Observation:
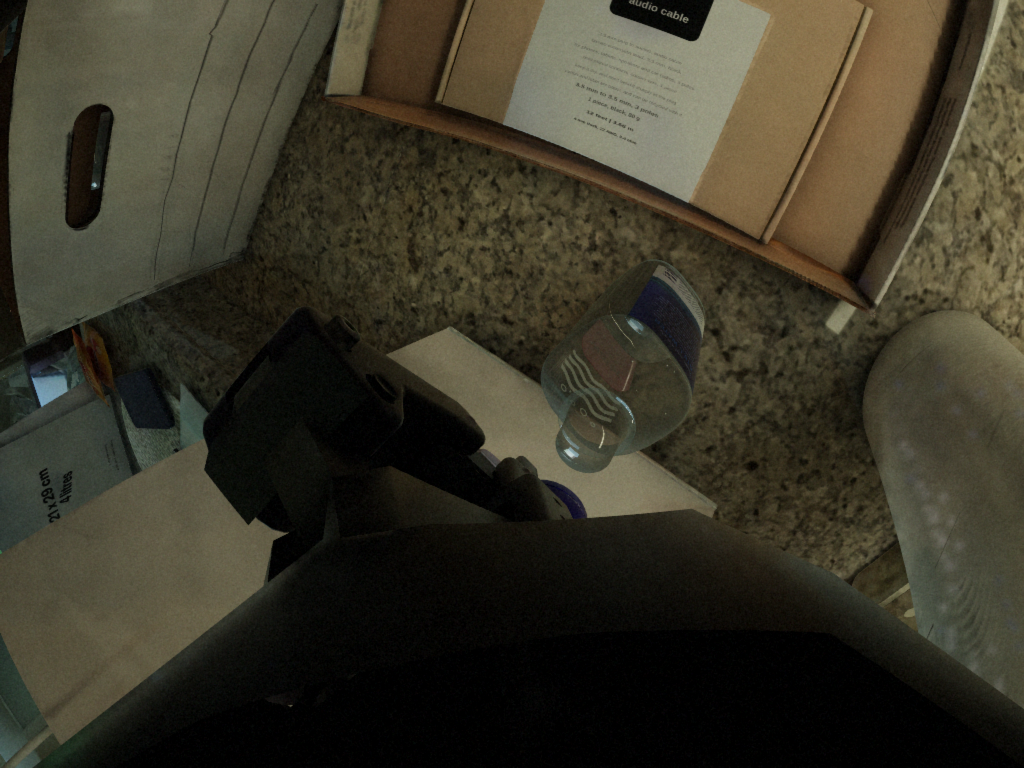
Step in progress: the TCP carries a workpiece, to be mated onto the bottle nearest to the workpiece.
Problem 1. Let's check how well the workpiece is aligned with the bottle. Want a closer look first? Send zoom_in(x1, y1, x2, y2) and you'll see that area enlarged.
zoom_in(460, 400, 660, 600)
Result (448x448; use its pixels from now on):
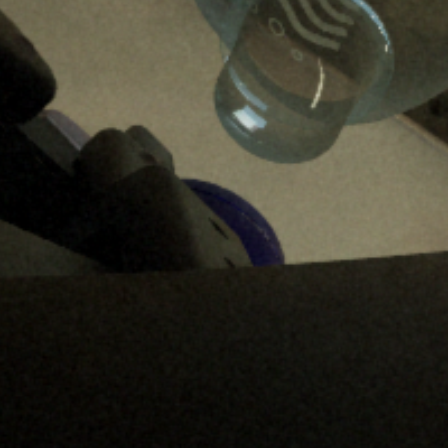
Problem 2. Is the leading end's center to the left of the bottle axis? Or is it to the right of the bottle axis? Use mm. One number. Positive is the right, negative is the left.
-0.3
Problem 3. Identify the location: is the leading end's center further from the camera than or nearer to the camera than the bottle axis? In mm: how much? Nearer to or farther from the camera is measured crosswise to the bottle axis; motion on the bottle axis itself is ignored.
further, 3.7 mm
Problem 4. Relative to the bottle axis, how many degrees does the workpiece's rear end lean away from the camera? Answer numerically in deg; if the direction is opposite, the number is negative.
-12
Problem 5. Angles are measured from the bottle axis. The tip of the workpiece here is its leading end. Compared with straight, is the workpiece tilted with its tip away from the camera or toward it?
It's tilted with its tip away from the camera.
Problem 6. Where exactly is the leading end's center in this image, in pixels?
(192, 261)
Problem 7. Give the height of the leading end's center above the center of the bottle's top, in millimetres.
37.1 mm
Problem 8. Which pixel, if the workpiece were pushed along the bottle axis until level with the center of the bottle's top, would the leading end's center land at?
(267, 123)
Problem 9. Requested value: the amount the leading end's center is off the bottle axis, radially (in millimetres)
3.7 mm
